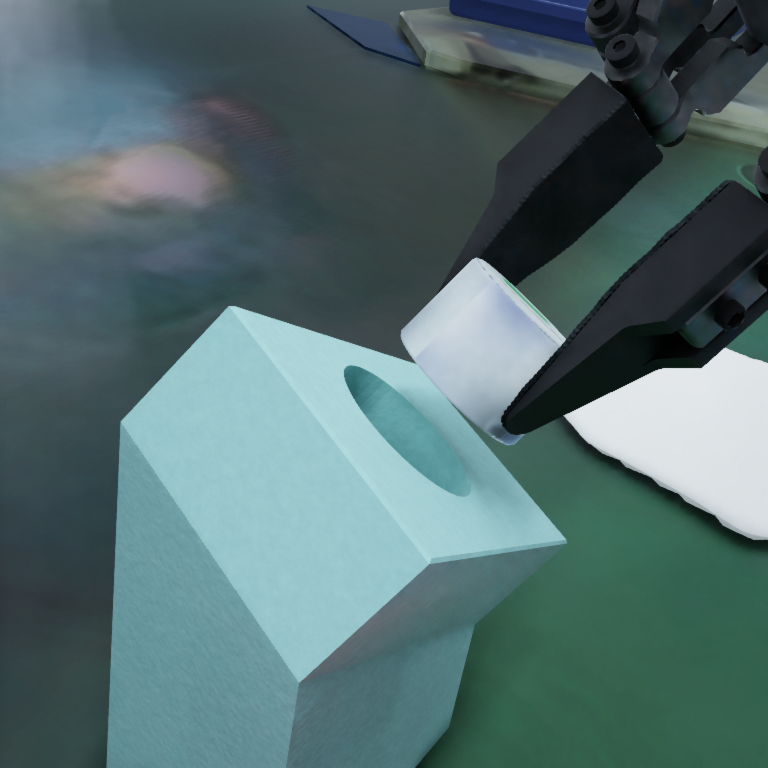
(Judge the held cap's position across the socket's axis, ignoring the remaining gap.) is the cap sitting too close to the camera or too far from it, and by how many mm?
too far from the camera, 9 mm
